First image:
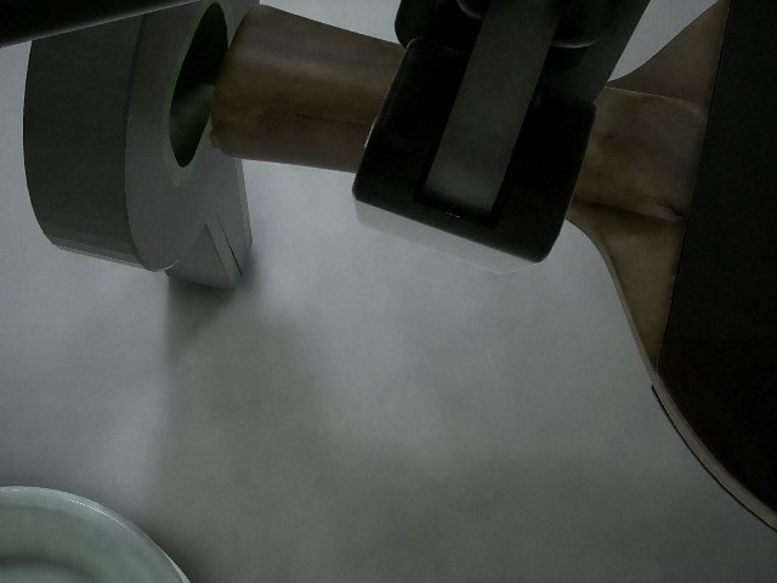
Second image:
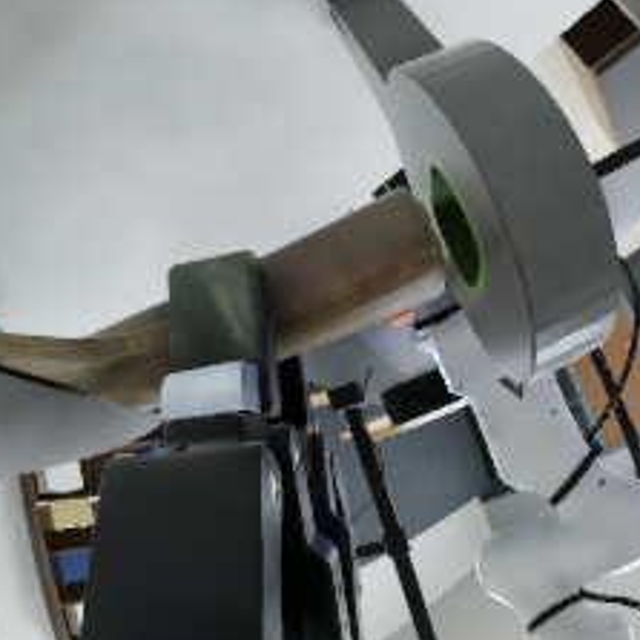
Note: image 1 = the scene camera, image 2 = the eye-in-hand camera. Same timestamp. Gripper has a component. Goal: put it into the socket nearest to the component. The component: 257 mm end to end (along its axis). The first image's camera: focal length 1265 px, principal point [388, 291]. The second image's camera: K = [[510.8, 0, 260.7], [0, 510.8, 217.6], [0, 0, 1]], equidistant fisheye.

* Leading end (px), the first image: [235, 78]
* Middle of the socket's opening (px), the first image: [199, 85]
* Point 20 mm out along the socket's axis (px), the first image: [287, 104]
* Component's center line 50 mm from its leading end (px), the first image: [456, 123]
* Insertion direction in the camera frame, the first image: [-0.97, -0.23, 0.12]
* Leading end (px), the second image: [427, 240]
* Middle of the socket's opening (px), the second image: [453, 229]
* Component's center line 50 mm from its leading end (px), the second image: [250, 318]
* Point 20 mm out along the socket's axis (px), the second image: [379, 260]
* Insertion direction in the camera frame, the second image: [0.91, -0.38, -0.13]
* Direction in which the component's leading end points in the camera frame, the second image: [0.91, -0.41, -0.10]
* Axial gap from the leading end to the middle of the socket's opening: 6.3 mm
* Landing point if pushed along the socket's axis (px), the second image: [449, 230]
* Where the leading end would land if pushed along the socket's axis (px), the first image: [208, 72]
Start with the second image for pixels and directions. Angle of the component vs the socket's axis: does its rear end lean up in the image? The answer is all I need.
No
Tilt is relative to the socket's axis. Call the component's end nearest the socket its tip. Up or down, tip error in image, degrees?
Up 2°
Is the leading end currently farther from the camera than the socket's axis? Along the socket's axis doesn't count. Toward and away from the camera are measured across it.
Yes
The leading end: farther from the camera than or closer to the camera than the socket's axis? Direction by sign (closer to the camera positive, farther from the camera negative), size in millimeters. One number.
-5.3
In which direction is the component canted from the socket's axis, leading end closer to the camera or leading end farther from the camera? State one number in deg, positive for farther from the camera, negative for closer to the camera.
1
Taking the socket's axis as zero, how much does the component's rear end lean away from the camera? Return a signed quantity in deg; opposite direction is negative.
-1
